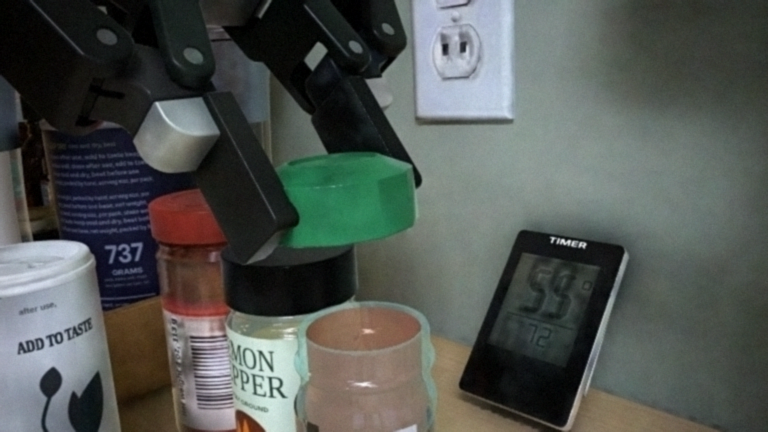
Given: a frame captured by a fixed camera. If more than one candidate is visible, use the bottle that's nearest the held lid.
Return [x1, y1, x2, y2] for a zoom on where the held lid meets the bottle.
[170, 150, 450, 430]
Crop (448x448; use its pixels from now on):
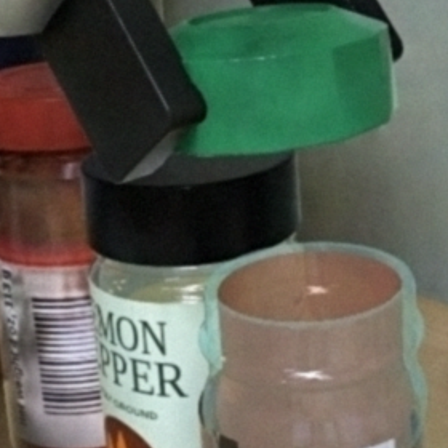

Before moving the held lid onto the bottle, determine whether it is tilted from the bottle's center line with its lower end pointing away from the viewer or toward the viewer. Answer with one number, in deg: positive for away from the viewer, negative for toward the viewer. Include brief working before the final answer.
Lower end at (271,121)
10 mm back along its center line: (264,61)
If it were straight, that would be at (267,61)
The difference has a component of 0.3 px away from the viewer
At about 1.19 px/mm, that's 0.3 / 1.19 = 0.3 mm
Its rear end leans asin(0.3 / 10) = 2° that way, so its lower end points toward the viewer
Answer: -2

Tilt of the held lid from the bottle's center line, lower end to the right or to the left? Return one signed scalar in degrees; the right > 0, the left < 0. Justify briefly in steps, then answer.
Lower end at (271,121)
10 mm back along its center line: (264,61)
If it were straight, that would be at (267,61)
The difference has a component of 3.3 px to the left
At about 6.27 px/mm, that's 3.3 / 6.27 = 0.5 mm
Its rear end leans asin(0.5 / 10) = 3° that way, so its lower end points to the right
Answer: 3

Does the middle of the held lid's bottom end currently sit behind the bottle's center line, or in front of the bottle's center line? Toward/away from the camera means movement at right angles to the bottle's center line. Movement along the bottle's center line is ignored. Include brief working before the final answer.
Lower end at (271,121), bottle at (309,280)
Gap along the axis ≈ 26.4 mm
Pushed straight on, it lands at (279,273)
Its miss has a component of 8.2 px away from the viewer
Scale that way ≈ 2.38 px/mm
Offset = 8.2 / 2.38 = 3.4 mm
Answer: Behind

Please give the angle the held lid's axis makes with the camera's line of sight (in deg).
77°

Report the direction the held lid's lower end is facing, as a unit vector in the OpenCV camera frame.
[0.09, 0.97, 0.21]

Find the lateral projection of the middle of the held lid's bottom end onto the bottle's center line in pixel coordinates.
(301,125)
